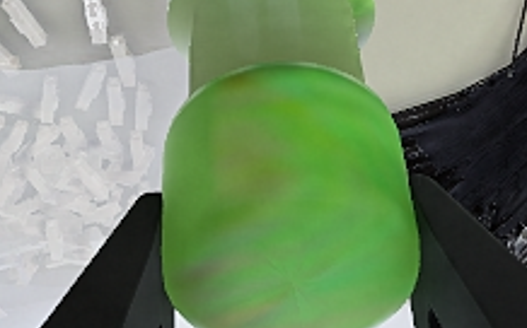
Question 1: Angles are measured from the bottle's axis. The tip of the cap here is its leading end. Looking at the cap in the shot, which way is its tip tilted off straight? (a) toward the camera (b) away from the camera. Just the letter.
b
